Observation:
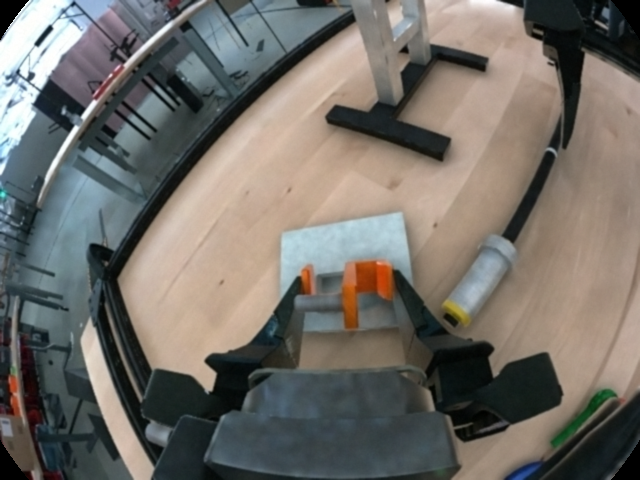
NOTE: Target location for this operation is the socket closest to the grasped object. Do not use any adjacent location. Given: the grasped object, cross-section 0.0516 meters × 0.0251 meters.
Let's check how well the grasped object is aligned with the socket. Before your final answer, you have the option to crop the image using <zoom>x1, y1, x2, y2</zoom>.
<zoom>260, 200, 440, 380</zoom>
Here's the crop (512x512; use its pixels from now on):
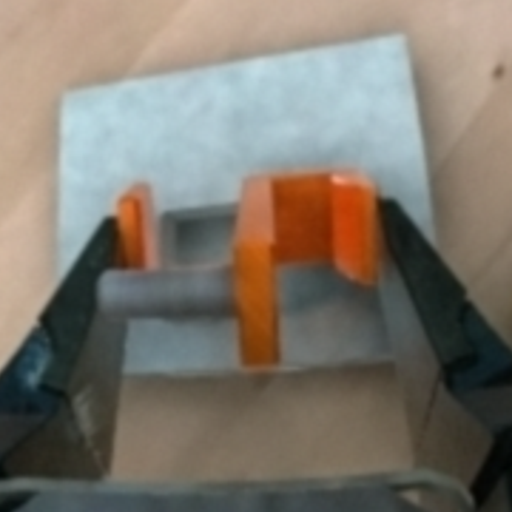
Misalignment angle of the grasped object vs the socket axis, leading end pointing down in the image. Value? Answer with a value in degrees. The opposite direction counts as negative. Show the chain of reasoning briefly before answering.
Leading end at (247, 229)
50 mm back along its center line: (241, 301)
If it were straight, that would be at (174, 166)
The difference has a component of 132.2 px down in the image
At about 6.02 px/mm, that's 132.2 / 6.02 = 22.0 mm
Its rear end leans asin(22.0 / 50) = 26° that way, so its leading end points up in the image
Answer: -26
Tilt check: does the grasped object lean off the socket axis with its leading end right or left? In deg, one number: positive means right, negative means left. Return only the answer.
-11
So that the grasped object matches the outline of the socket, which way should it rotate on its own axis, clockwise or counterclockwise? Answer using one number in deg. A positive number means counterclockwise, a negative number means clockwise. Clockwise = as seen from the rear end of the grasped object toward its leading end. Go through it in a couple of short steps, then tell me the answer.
Across its leading end, its midline runs from (135, 235) to (361, 221)
Matched to the socket, that would run from (135, 241) to (360, 215)
So it's rolled about 3° clockwise
Answer: 3
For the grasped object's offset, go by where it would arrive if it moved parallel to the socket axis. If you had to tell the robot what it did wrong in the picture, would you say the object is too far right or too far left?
I'd say it's too far left.
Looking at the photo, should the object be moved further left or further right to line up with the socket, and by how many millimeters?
Further right, 3.0 mm
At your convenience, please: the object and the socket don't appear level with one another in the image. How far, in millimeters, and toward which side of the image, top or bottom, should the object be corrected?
Toward the bottom, 4.5 mm
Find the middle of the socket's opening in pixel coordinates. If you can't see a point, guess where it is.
(270, 256)
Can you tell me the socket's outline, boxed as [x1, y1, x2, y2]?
[161, 184, 388, 322]
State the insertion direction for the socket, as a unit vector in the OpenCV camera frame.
[0.34, 0.35, 0.87]
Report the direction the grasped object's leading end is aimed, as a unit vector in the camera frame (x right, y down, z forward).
[0.12, -0.08, 0.99]
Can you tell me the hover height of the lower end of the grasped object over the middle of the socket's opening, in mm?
10.3
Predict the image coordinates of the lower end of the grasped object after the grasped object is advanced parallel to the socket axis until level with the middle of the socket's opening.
(258, 238)
